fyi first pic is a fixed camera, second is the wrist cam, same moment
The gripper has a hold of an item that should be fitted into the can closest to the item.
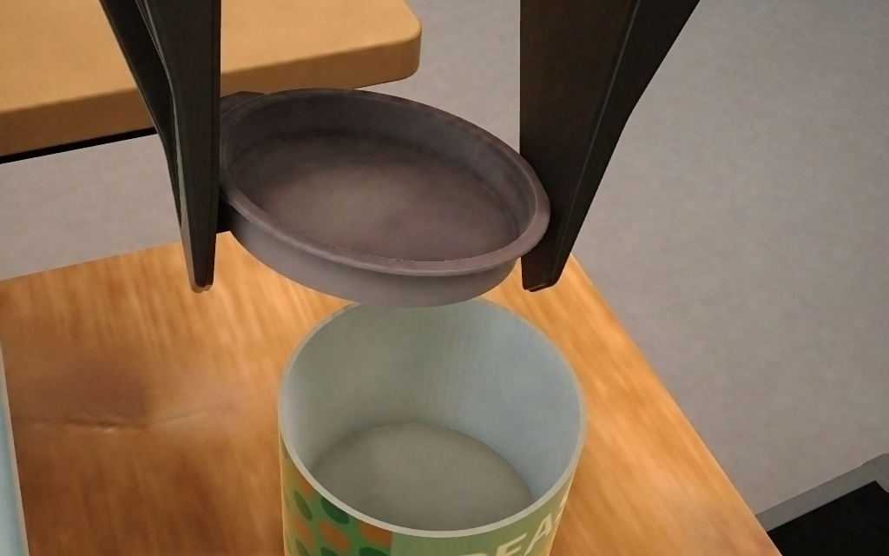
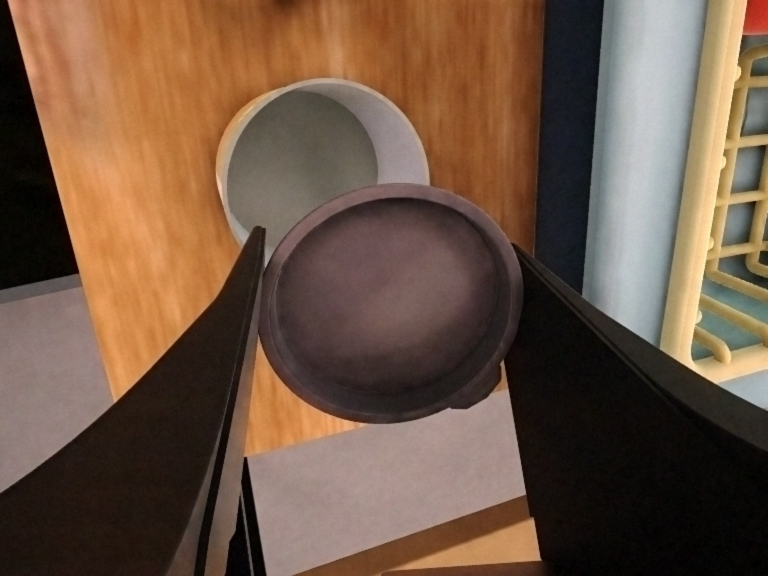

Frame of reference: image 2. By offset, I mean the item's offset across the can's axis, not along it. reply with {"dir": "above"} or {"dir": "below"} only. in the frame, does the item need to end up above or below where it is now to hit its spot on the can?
{"dir": "above"}
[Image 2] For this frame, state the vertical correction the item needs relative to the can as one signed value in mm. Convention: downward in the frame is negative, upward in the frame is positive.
+24 mm
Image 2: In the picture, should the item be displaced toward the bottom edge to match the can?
No
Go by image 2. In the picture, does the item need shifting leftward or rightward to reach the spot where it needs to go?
It needs shifting leftward.
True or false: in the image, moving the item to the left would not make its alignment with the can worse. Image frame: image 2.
True
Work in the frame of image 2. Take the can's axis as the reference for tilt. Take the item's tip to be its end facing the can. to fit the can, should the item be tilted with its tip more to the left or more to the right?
left
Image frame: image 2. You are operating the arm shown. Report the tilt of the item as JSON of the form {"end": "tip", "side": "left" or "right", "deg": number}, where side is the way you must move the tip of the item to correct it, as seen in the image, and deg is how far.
{"end": "tip", "side": "left", "deg": 11}
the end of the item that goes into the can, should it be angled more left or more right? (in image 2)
left
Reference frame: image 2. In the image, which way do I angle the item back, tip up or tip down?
Tip down
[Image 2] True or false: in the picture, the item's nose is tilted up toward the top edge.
True
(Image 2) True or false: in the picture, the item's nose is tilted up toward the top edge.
True
